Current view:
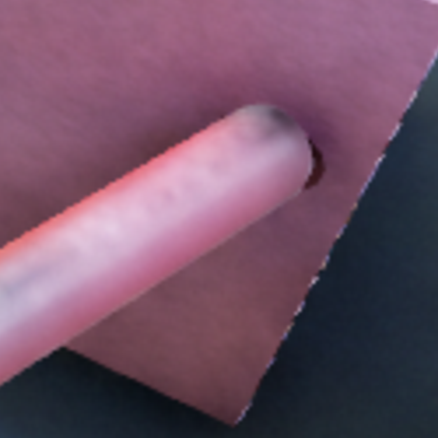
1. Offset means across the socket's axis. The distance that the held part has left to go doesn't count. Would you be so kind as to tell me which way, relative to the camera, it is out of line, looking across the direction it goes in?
Toward the camera
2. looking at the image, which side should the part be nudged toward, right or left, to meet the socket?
left
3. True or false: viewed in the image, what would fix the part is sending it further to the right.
False
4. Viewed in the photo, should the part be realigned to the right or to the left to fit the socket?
Left
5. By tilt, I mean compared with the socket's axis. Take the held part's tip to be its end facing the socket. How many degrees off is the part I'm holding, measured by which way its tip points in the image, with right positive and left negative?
27°
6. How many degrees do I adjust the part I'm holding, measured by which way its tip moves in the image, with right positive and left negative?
-27°
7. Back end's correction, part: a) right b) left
a
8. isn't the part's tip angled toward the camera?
no
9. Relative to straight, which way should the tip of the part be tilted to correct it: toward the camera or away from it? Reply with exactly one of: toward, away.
toward
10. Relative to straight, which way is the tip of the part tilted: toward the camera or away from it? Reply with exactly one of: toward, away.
away
